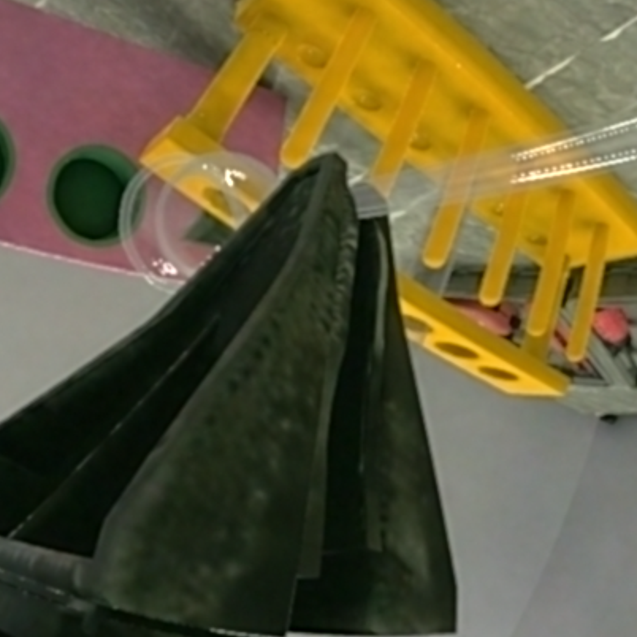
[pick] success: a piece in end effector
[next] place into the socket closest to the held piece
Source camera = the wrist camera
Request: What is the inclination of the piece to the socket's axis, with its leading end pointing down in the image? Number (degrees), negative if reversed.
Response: 1

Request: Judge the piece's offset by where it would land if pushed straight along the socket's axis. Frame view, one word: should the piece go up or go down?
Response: up

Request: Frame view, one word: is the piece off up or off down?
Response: down

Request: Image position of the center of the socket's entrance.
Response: [97, 195]

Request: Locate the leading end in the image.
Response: [184, 224]

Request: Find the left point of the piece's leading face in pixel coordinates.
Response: [117, 218]

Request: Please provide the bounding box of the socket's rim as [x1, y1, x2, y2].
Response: [52, 150, 140, 241]

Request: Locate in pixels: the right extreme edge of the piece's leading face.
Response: [242, 228]

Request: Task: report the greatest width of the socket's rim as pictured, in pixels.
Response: 92

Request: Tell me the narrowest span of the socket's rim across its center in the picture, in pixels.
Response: 87

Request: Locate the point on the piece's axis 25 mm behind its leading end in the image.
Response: [240, 217]

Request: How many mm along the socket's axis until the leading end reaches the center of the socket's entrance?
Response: Unclear at this size: about 100 to 127 mm. A closer look would settle it.

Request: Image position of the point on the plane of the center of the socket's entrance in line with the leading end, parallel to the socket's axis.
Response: [86, 234]

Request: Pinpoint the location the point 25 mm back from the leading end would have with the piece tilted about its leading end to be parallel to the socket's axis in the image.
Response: [228, 219]
